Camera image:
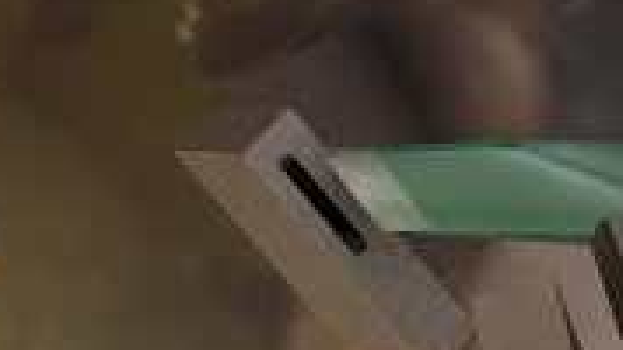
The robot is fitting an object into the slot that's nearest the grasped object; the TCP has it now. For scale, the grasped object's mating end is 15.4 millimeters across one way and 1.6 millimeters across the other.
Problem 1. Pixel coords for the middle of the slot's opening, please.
(323, 204)
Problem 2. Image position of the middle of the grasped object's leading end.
(355, 188)
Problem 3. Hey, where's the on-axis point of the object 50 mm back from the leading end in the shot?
(529, 196)
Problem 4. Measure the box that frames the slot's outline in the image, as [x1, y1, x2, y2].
[285, 160, 361, 247]
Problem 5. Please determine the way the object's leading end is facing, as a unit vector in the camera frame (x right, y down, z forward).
[-0.53, 0.07, 0.84]
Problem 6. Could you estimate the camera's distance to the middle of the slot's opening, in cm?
36.6 cm
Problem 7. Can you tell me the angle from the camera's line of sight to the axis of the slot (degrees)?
22°
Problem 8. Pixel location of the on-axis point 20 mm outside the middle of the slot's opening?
(378, 210)
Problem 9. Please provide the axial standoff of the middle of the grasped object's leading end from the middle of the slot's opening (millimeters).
3.0 mm
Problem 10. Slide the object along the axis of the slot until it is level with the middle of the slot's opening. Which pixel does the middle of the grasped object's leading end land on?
(346, 188)
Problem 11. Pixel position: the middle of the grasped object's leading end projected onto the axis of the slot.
(331, 205)
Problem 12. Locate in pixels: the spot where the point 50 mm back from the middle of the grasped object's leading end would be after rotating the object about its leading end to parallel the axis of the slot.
(509, 202)
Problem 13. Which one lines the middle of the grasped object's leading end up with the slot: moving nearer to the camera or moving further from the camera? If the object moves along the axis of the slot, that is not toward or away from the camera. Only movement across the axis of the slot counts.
nearer
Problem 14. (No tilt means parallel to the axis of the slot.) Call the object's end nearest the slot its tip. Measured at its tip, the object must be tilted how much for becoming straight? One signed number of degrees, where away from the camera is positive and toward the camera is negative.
+3°
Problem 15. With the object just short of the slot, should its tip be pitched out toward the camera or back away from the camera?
Back away from the camera
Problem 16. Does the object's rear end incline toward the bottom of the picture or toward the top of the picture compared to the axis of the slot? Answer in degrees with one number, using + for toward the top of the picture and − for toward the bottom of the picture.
1
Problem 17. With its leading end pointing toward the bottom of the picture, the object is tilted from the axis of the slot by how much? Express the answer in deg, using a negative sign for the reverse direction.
1
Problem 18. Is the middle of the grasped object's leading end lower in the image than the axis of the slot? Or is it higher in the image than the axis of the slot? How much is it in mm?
higher, 2.6 mm
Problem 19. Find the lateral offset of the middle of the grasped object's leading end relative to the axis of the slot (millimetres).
4.2 mm
